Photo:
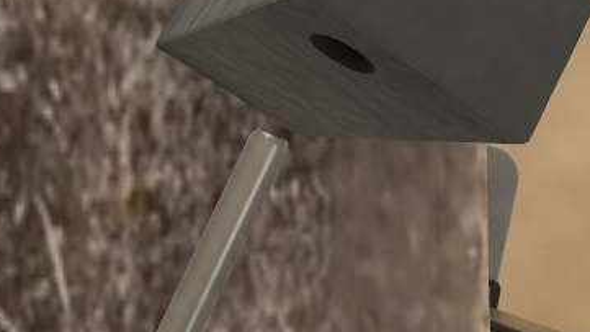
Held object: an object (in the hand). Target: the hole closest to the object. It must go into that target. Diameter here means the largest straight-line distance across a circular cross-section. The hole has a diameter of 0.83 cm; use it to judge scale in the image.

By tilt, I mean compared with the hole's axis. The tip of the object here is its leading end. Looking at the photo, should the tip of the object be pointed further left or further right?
It should be pointed further right.
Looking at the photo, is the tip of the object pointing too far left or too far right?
It's pointing too far left.
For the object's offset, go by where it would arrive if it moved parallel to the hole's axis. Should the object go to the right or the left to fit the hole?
It should go to the right.
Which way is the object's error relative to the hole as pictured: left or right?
Left
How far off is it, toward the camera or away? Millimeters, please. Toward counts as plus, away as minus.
-3 mm
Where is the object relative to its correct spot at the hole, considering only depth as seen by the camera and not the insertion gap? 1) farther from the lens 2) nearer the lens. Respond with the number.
1
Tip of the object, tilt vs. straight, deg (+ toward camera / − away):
12.8°
